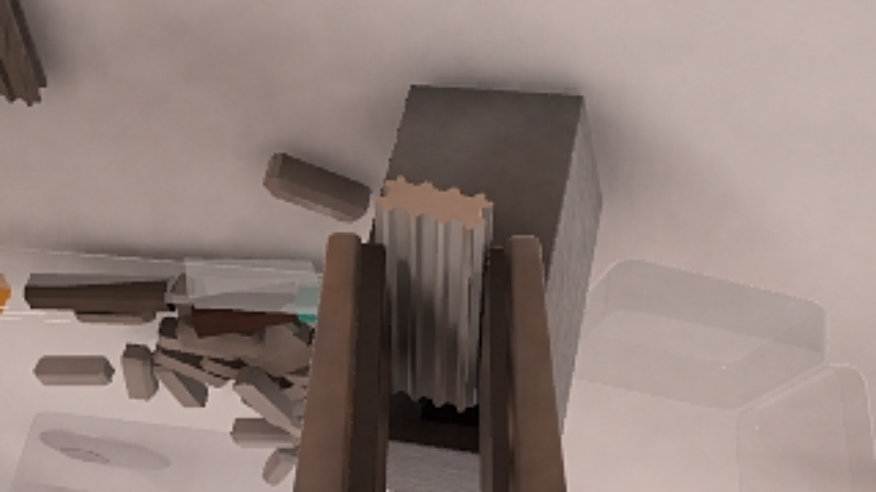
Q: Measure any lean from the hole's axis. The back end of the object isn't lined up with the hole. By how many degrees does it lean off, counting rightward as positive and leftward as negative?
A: +12.4°
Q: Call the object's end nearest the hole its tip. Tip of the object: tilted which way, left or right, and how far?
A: 12.4° to the left
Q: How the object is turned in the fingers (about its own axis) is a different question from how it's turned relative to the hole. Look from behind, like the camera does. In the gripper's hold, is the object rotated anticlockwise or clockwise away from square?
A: It's rotated clockwise by 16.9 degrees.
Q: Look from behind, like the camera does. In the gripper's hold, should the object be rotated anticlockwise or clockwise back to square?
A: It should be rotated anticlockwise by 16.9 degrees.
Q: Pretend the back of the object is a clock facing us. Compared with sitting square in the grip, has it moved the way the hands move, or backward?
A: It has moved the way the hands move, 16.9°.
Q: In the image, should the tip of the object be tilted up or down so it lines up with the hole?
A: up
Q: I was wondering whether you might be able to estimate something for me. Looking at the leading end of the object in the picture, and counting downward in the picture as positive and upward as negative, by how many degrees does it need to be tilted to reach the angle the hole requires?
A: -19.7°
